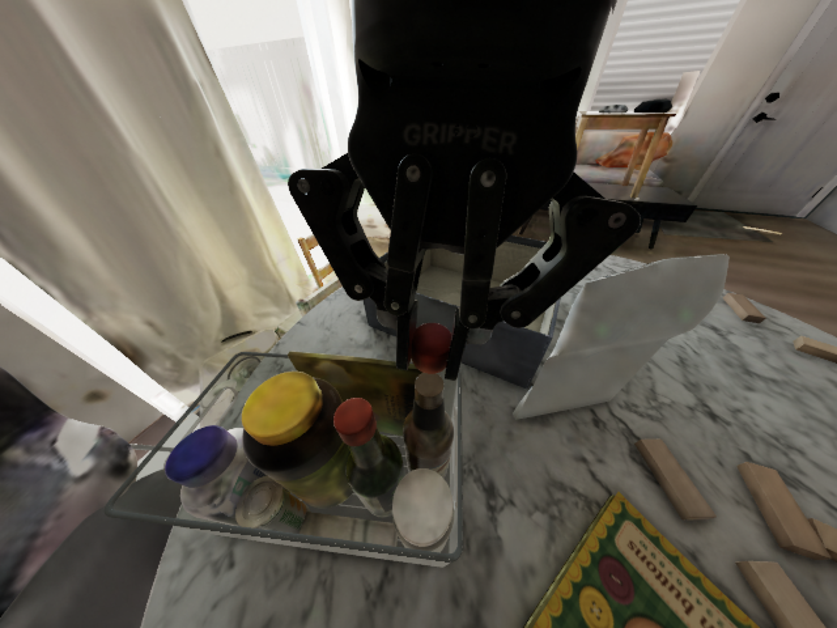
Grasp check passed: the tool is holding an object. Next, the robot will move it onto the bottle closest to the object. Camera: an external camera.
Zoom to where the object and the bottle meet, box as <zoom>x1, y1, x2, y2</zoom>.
<zoom>370, 280, 510, 420</zoom>
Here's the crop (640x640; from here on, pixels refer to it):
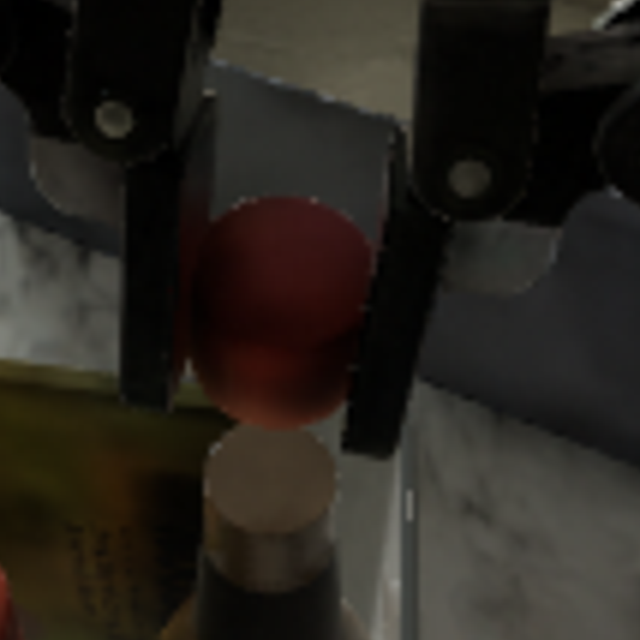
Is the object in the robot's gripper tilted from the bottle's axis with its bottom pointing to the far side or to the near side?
far side
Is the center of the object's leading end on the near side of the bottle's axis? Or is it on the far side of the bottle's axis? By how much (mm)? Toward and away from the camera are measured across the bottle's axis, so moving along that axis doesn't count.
0 mm
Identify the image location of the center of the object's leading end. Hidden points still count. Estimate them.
(276, 348)
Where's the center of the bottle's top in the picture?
(270, 474)
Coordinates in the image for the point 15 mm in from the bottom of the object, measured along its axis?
(284, 288)
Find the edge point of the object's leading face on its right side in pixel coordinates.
(366, 353)
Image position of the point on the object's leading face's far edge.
(278, 275)
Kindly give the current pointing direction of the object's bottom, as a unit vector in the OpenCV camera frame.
[-0.03, 0.66, 0.75]
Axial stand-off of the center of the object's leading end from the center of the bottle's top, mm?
32 mm
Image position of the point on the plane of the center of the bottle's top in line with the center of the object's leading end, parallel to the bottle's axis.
(275, 474)
